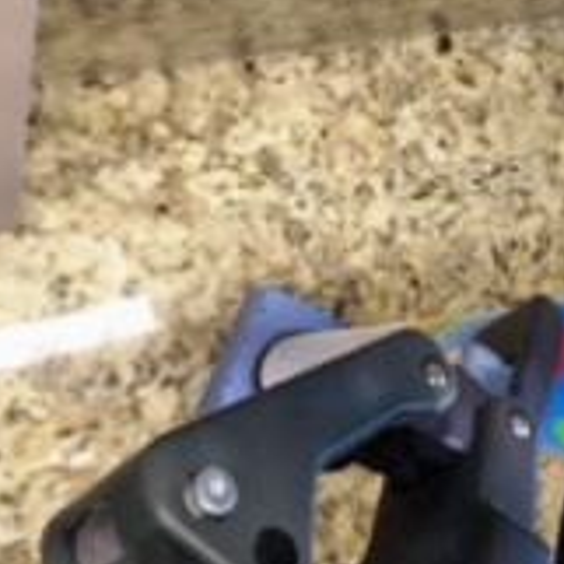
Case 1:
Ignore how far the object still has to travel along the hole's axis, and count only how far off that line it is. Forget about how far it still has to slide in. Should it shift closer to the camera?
No
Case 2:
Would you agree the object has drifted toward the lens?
Yes
